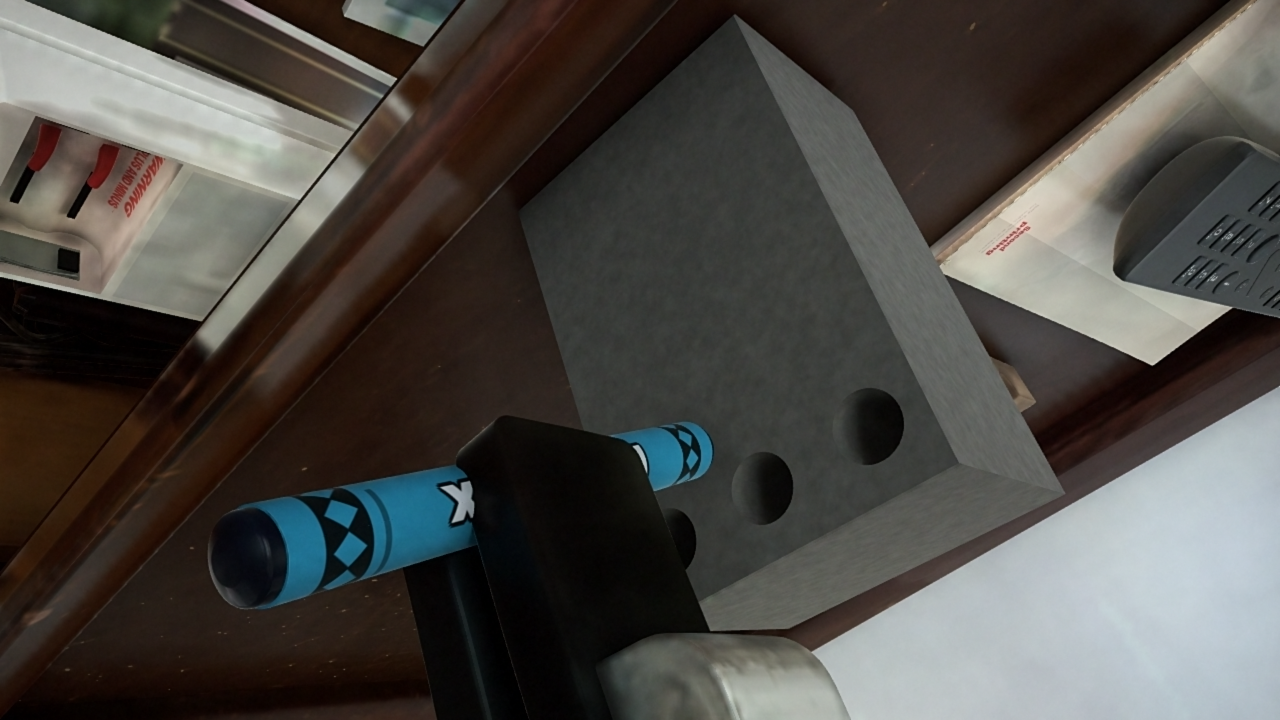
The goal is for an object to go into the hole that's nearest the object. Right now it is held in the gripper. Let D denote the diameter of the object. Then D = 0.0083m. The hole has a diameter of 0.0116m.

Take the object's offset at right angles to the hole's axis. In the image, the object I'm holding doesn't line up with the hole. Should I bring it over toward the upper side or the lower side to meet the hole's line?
lower

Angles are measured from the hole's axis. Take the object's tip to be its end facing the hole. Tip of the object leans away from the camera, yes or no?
Yes

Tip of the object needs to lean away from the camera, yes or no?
No

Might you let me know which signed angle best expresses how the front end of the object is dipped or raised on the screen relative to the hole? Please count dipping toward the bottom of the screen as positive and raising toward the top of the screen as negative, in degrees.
-12°

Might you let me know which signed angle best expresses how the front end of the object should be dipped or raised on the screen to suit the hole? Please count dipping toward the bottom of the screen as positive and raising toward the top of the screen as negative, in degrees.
+12°
